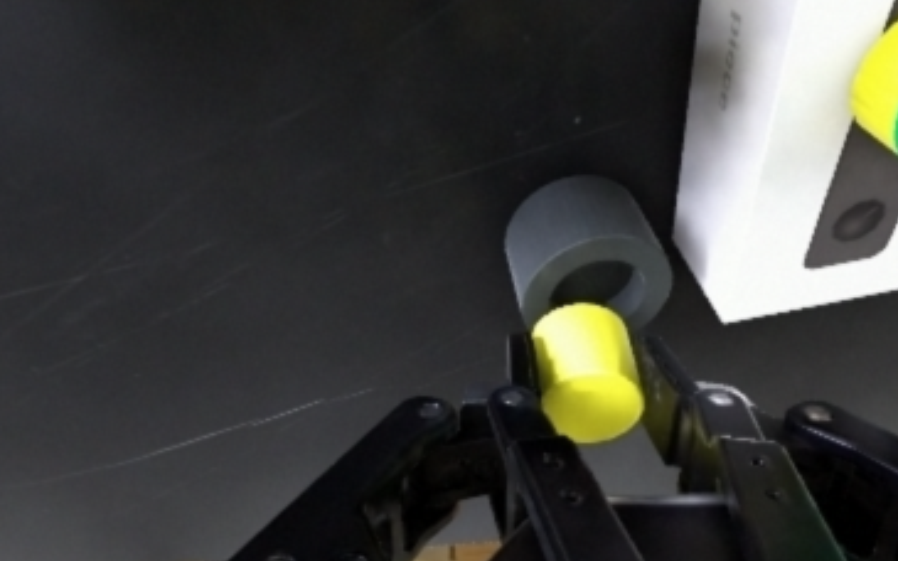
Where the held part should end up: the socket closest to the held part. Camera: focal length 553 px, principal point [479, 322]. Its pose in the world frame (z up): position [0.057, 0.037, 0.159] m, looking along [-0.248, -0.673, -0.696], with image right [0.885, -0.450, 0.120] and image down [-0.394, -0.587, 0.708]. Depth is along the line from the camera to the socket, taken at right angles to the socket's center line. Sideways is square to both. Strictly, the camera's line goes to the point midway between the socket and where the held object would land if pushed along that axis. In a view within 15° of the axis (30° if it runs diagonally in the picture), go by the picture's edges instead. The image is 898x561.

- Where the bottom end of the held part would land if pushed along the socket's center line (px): [570, 317]
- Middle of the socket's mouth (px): [597, 298]
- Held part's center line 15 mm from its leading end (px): [584, 374]
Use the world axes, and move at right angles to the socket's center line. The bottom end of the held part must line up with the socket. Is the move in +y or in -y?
+y
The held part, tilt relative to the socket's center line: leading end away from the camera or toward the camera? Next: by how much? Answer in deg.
Away, 8 degrees
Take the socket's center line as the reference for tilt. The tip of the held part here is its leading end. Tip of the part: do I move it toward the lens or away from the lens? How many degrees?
Toward the lens, 8°
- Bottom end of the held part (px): [578, 340]
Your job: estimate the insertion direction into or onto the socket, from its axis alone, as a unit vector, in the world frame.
[0.00, 0.00, -1.00]
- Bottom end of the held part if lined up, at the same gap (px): [606, 321]
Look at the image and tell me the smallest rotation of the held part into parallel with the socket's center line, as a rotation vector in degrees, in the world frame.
[8, 5, 0]
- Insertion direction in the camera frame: [-0.12, -0.71, 0.70]
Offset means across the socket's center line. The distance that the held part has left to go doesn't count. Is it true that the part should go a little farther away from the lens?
No
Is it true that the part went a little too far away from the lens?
Yes
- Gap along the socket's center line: 10.6 mm
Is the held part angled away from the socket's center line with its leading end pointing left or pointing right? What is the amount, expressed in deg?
Right, 5 degrees
